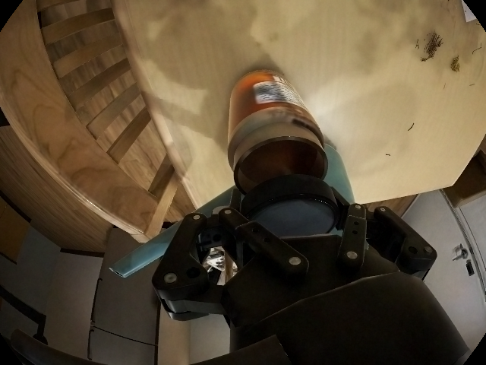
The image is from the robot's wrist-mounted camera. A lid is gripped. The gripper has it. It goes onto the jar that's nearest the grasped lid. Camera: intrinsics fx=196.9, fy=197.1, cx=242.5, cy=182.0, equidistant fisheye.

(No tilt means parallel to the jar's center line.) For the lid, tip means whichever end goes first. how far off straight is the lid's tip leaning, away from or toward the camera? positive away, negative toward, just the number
+4°
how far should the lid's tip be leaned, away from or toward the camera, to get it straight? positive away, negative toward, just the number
-4°
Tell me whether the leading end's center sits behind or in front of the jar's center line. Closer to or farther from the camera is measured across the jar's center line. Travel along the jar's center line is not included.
behind
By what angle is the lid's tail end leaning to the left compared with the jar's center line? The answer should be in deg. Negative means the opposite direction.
0
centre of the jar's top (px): (282, 175)
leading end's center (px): (287, 209)
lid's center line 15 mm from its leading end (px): (290, 225)
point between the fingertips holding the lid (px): (282, 193)
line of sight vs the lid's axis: 54 degrees
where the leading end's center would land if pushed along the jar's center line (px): (286, 200)
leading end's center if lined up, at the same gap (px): (284, 185)
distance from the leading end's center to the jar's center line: 29.8 mm
